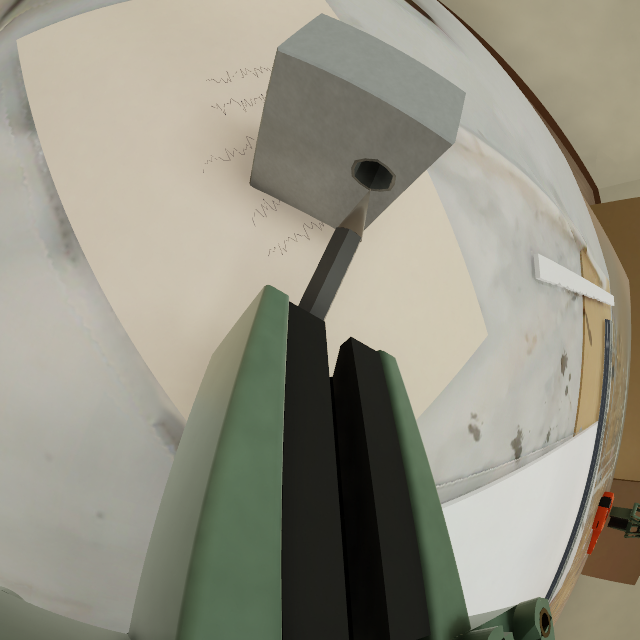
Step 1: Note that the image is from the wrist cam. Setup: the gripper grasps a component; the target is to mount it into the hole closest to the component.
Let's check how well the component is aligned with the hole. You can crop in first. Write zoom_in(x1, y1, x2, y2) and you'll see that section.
zoom_in(290, 130, 470, 310)
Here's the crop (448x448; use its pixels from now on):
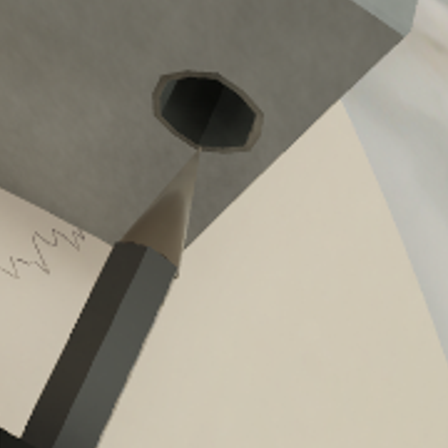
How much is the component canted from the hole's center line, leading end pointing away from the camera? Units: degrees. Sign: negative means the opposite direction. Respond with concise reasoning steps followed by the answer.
If it were straight, the component would be seen about 51° from end-on
It's seen about 55° from end-on
Its rear end leans 55 - 51 = 4° further from the camera, so its leading end points nearer to the camera
So: -4
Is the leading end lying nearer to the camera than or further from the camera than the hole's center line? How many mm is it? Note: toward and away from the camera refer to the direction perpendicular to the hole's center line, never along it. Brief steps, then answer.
Leading end at (201, 146), hole at (206, 113)
Gap along the axis ≈ 3.0 mm
Pushed straight in, it lands at (210, 126)
Its miss has a component of 10.1 px further from the camera
Scale that way ≈ 6.23 px/mm
Offset = 10.1 / 6.23 = 1.6 mm
So: Further, 1.6 mm
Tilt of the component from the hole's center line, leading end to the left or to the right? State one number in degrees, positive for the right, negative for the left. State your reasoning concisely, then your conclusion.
Leading end at (201, 146)
30 mm back along its center line: (79, 401)
If it were straight, that would be at (89, 397)
The difference has a component of 8.0 px to the left
At about 11.49 px/mm, that's 8.0 / 11.49 = 0.7 mm
Its rear end leans asin(0.7 / 30) = 1° that way, so its leading end points to the right
So: 1
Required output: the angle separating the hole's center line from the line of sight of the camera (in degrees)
48°
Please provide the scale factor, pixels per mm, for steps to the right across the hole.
9.9
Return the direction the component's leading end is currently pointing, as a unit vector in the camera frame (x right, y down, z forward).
[0.41, -0.89, 0.18]
